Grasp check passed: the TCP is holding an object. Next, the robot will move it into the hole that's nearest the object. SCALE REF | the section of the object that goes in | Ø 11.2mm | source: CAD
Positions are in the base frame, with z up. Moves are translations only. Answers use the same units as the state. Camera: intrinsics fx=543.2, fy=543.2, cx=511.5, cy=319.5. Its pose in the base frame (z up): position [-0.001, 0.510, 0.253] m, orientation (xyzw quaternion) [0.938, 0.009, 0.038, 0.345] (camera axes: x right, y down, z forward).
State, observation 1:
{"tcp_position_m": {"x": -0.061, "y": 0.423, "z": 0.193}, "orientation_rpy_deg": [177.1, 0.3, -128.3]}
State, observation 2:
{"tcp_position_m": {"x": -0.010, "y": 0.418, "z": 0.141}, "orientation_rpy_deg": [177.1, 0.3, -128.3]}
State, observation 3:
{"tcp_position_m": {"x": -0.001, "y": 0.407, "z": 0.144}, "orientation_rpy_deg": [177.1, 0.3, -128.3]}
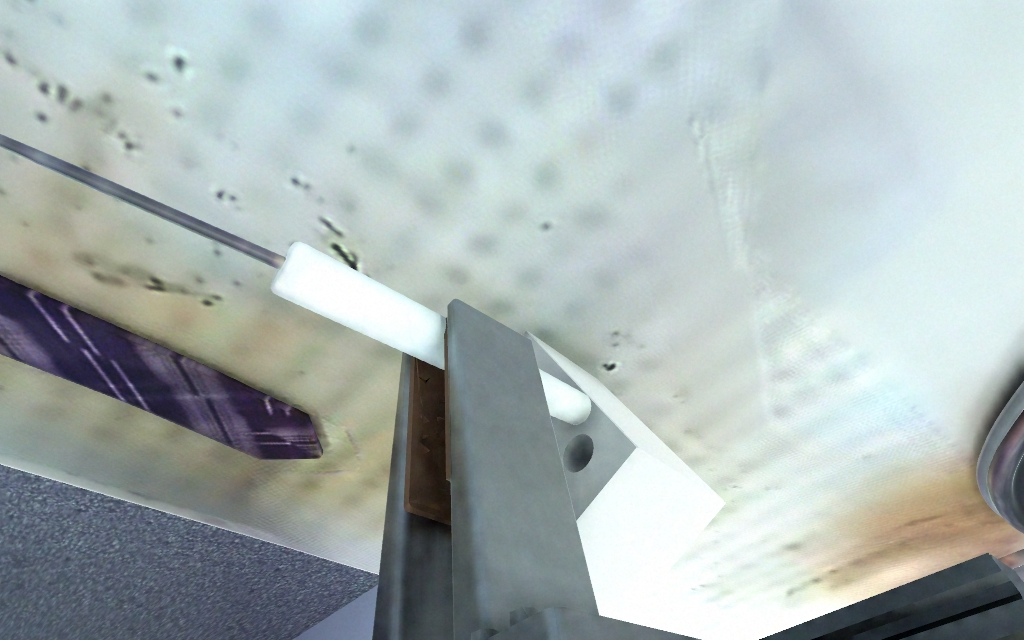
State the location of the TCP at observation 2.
{"x": -0.010, "y": 0.418, "z": 0.141}
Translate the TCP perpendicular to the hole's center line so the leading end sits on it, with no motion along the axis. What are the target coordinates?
{"x": -0.004, "y": 0.404, "z": 0.157}
